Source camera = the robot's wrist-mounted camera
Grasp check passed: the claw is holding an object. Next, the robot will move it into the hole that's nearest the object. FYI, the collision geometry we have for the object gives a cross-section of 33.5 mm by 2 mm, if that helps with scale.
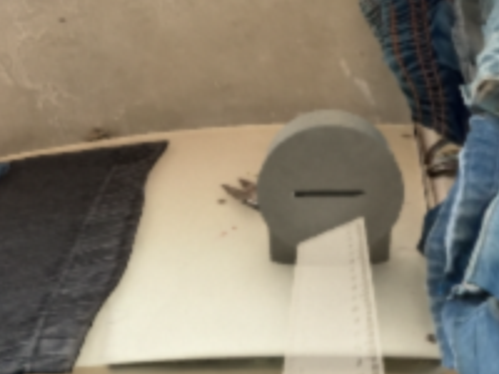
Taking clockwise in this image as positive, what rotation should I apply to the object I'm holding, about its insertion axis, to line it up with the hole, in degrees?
+25°
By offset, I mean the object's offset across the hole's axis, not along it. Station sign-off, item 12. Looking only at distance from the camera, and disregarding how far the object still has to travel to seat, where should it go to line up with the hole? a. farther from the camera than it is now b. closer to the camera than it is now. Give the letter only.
b
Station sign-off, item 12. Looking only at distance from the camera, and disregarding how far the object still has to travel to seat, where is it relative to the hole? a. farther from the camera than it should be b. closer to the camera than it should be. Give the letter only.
a
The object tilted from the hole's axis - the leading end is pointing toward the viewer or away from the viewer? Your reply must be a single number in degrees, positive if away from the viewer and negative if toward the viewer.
1
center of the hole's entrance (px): [330, 193]
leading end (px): [331, 232]
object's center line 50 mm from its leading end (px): [331, 267]
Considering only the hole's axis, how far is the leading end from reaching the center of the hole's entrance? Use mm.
Unclear at this size: probably 0 to 12 mm. A closer look would help.
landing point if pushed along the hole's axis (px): [331, 229]
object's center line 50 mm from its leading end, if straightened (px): [332, 269]
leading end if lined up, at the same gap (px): [330, 196]
